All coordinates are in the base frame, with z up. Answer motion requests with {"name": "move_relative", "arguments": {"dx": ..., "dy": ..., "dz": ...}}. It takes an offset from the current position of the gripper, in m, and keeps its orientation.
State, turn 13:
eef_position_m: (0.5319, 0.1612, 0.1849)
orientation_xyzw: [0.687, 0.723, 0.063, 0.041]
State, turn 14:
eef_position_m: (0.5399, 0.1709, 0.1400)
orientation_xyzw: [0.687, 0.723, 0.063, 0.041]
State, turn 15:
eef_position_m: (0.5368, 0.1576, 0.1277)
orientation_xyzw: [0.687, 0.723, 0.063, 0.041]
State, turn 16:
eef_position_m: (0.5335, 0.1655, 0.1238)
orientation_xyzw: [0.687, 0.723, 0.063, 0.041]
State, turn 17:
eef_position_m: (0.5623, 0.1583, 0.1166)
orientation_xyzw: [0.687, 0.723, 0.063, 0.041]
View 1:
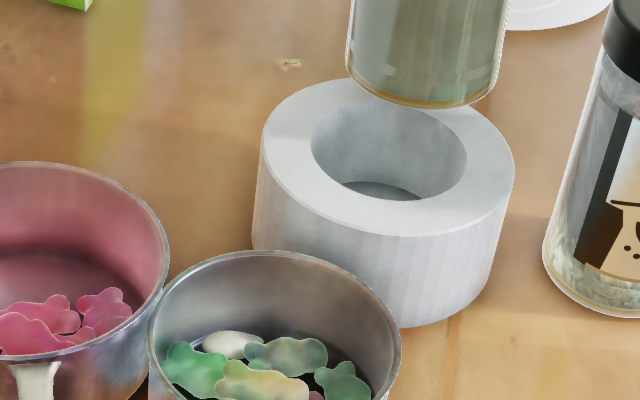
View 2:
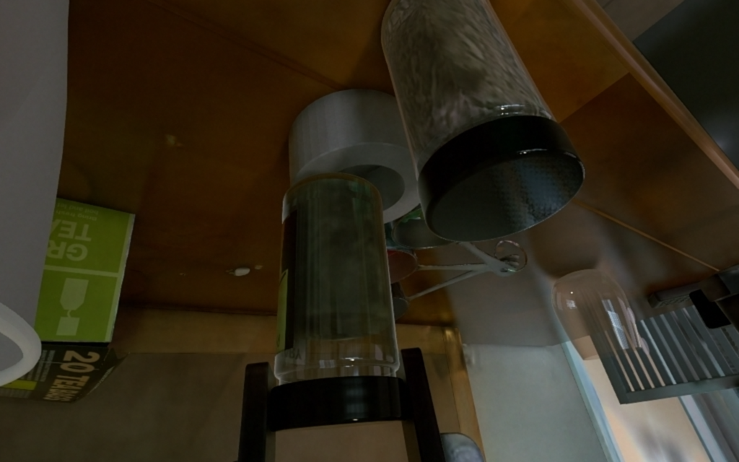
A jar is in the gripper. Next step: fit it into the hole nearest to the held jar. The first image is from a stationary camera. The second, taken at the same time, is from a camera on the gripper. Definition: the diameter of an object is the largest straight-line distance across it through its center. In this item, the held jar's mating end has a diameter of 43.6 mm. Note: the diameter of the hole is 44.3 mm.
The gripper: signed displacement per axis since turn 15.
(0.0255, 0.0007, -0.0111)
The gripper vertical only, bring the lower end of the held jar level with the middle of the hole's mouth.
{"name": "move_relative", "arguments": {"dx": 0.0000, "dy": 0.0000, "dz": -0.0135}}
